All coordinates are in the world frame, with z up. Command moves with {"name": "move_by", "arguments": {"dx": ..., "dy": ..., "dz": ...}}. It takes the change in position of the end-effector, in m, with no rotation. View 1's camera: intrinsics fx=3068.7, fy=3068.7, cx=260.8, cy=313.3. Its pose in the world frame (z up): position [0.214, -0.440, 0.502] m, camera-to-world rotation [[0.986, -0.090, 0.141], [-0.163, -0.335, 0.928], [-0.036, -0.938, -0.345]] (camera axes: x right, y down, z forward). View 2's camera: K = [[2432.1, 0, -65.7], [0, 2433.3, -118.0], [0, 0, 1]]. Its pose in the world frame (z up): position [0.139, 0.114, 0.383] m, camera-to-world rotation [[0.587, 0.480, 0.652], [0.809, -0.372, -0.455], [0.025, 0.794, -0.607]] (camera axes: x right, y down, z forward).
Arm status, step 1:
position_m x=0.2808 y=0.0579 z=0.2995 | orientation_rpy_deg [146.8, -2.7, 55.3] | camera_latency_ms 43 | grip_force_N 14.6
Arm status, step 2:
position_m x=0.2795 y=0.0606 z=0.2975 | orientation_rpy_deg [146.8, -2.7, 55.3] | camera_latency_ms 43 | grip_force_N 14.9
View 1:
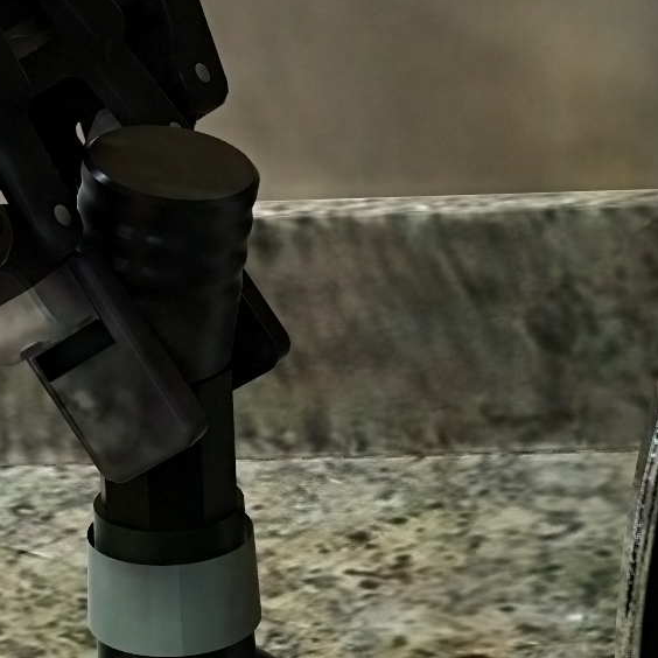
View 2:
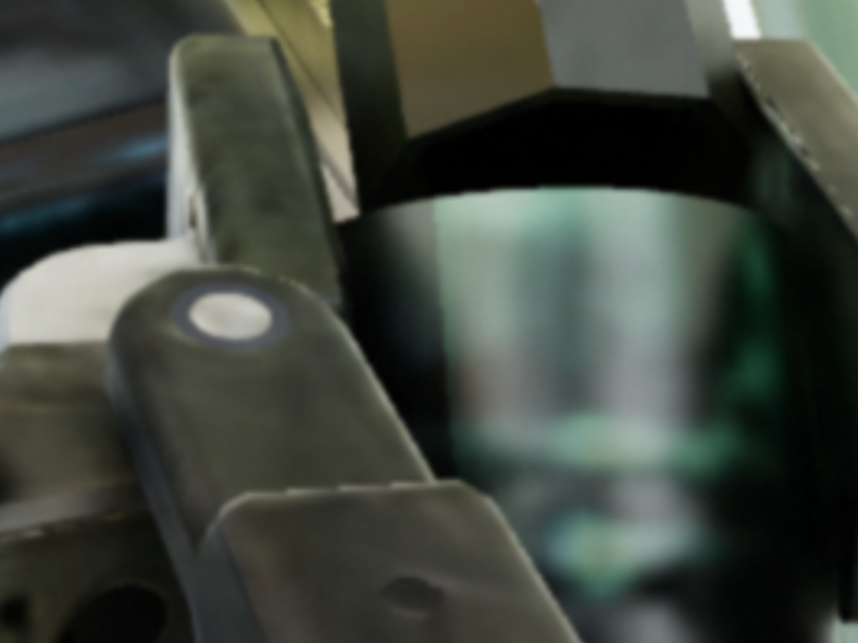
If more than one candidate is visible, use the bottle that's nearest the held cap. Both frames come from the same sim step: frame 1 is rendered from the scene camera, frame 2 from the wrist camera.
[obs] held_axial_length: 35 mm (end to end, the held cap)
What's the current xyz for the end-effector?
x=0.2795 y=0.0606 z=0.2975
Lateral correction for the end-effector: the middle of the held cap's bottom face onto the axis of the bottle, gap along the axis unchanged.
{"name": "move_by", "arguments": {"dx": 0.0029, "dy": 0.0017, "dz": 0.0000}}
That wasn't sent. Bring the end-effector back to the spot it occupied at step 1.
{"name": "move_by", "arguments": {"dx": 0.0013, "dy": -0.0027, "dz": 0.0020}}
